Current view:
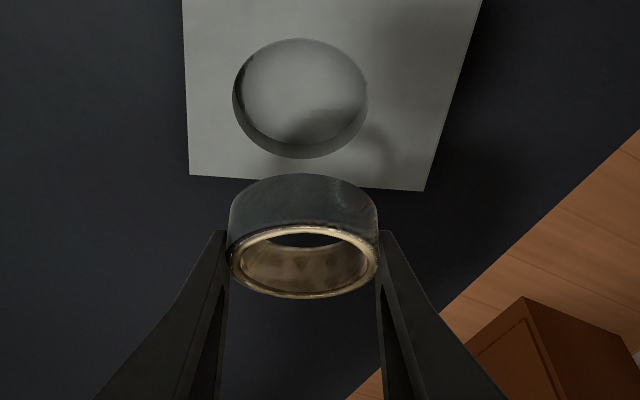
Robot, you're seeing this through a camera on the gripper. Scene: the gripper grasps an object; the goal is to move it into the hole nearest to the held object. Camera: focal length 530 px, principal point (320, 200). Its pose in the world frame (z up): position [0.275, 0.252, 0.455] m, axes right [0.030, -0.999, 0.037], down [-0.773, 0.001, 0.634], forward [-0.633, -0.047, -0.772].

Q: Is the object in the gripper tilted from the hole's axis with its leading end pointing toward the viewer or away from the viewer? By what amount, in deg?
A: Toward, 15°
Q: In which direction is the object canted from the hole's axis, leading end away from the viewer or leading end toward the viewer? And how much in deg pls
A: Toward, 15°
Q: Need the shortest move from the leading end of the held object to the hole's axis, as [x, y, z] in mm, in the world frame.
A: [17.5, 0.7, 0.0]
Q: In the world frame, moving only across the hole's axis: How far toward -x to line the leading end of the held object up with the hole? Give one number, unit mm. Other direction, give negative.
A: -17.5
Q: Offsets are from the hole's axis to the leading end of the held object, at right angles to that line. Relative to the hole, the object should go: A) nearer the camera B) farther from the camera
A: A
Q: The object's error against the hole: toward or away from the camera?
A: Away
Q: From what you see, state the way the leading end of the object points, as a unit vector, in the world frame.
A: [0.26, -0.02, -0.97]
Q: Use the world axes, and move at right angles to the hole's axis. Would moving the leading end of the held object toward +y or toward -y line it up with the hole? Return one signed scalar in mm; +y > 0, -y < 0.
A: 0.7
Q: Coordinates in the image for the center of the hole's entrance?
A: (301, 103)
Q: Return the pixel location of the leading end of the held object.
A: (304, 218)
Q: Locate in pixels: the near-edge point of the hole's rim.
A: (299, 37)
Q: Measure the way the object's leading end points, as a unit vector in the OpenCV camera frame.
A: [-0.01, -0.81, 0.58]
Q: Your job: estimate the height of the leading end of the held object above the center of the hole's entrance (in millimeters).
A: 40.3 mm
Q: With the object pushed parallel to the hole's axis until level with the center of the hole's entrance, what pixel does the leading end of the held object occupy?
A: (302, 145)
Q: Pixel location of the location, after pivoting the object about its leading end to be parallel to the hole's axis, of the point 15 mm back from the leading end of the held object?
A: (304, 252)
